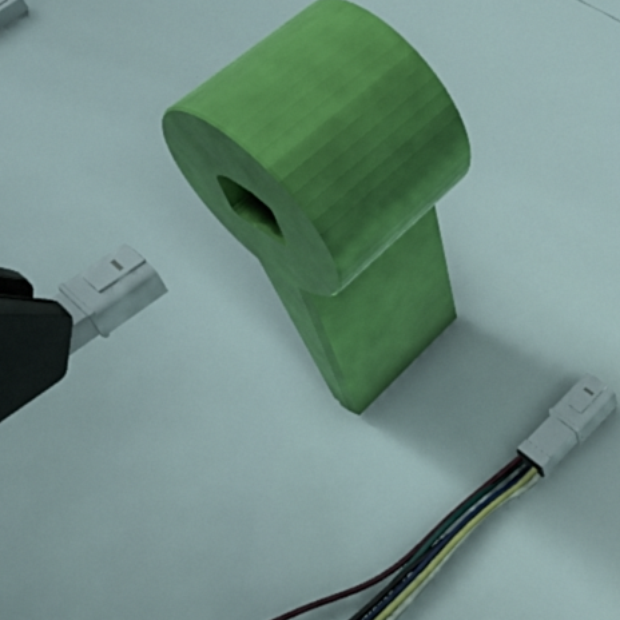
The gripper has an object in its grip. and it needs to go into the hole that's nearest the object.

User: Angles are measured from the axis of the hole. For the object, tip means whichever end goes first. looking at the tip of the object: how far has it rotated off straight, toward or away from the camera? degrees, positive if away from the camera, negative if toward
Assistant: -5°
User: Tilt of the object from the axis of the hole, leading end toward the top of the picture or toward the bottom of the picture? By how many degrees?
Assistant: down, 6 degrees
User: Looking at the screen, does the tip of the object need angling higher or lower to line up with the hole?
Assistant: Higher
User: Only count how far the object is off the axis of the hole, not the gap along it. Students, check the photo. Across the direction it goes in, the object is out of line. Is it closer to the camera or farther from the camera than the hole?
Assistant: Farther
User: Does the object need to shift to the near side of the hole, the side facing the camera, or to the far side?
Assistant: near
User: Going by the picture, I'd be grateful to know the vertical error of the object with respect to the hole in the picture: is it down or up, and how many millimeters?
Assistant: Up, 3.8 mm
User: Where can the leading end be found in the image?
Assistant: [147, 265]
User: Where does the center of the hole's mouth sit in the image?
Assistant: [250, 208]
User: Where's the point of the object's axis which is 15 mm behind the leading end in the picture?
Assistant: [75, 312]
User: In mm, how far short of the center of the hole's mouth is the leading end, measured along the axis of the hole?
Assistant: 20.1 mm
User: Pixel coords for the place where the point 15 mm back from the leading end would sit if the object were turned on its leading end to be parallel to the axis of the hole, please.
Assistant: [81, 318]
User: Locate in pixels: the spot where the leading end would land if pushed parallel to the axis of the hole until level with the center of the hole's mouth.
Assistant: [228, 200]
